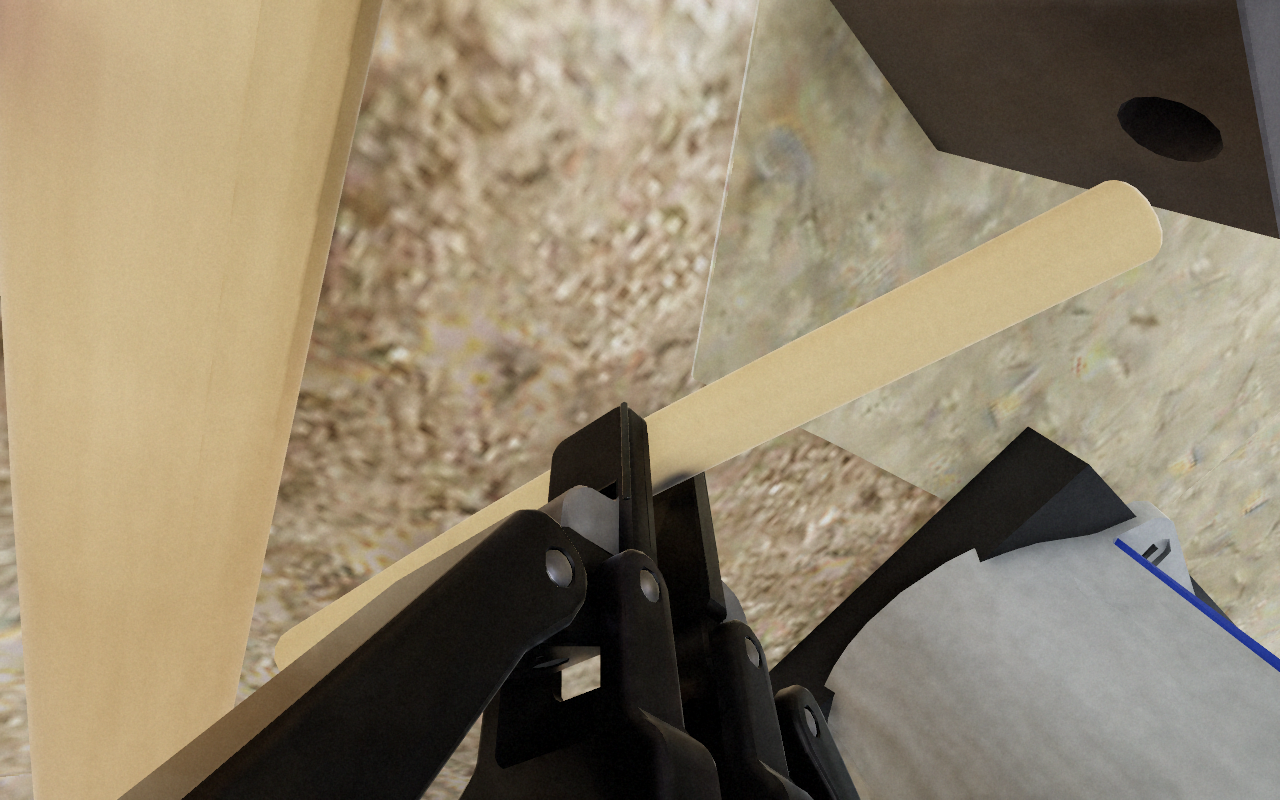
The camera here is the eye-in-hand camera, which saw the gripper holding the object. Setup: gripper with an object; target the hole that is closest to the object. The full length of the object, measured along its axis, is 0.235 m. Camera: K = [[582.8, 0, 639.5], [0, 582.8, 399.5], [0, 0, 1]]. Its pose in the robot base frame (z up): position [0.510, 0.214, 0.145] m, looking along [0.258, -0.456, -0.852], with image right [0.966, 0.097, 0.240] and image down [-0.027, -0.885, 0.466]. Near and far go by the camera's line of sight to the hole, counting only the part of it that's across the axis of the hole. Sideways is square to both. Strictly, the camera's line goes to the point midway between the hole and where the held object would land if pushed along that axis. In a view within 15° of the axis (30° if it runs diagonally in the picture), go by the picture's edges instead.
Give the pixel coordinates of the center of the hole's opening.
(1167,130)

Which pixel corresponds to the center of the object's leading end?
(1138,214)

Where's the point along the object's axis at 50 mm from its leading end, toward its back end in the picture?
(837,371)

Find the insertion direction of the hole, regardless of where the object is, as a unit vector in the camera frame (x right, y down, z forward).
[0.58, -0.77, -0.26]

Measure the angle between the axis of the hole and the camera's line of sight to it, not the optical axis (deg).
64 deg

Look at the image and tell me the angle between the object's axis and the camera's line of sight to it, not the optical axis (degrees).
72 deg

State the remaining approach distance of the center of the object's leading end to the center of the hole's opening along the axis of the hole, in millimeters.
13.5 mm

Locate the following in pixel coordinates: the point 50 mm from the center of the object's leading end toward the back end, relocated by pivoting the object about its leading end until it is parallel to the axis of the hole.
(910,457)

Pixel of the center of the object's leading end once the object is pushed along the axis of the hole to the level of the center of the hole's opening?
(1211,136)

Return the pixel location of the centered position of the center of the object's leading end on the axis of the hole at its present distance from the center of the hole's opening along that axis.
(1100,204)

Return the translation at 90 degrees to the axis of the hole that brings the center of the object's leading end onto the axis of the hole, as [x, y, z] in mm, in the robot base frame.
[-0.7, 0.4, -6.1]

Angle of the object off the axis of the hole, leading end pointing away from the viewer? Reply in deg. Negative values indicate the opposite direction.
-2

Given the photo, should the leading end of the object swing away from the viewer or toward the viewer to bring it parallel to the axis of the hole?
away

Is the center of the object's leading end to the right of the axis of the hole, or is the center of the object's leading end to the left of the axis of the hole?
right

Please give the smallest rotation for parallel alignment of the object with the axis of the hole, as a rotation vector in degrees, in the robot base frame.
[-16, 10, 13]

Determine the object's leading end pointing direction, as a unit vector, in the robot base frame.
[0.67, 0.67, 0.32]

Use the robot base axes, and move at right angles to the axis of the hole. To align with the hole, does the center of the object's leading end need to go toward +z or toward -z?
-z

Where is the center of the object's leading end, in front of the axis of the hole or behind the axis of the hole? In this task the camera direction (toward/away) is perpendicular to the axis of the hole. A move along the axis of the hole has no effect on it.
in front
